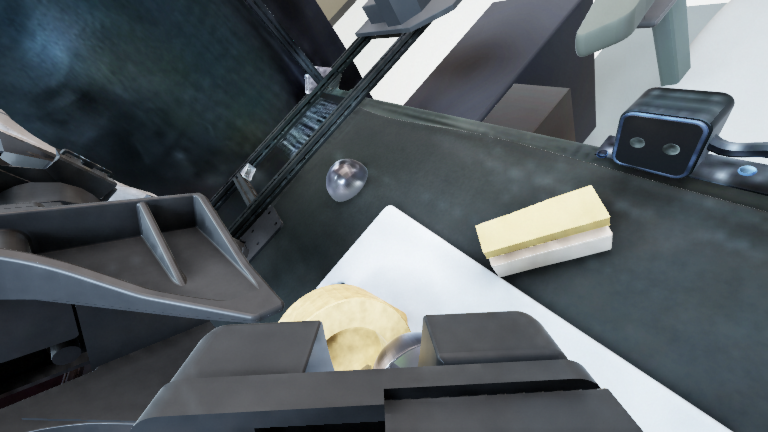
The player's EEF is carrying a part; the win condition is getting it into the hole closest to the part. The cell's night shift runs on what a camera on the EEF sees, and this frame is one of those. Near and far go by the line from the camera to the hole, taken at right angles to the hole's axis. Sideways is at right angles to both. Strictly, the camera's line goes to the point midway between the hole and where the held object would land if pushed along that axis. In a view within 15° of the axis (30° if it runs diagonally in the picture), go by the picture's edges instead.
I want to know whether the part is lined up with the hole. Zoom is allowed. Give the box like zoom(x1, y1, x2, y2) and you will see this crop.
zoom(200, 142, 490, 432)
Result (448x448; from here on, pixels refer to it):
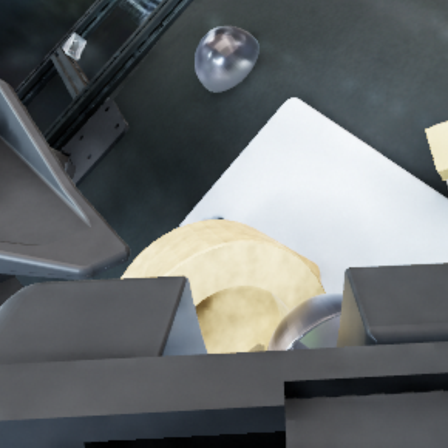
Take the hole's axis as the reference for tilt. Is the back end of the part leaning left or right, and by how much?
Left, 14°
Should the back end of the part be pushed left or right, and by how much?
Right, 14°
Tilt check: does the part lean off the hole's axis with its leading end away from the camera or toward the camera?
toward
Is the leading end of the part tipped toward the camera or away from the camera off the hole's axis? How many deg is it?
8 degrees toward
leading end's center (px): x=311, y=322
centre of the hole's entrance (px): x=234, y=356
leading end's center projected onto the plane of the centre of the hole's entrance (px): x=296, y=309
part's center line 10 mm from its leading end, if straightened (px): x=325, y=335
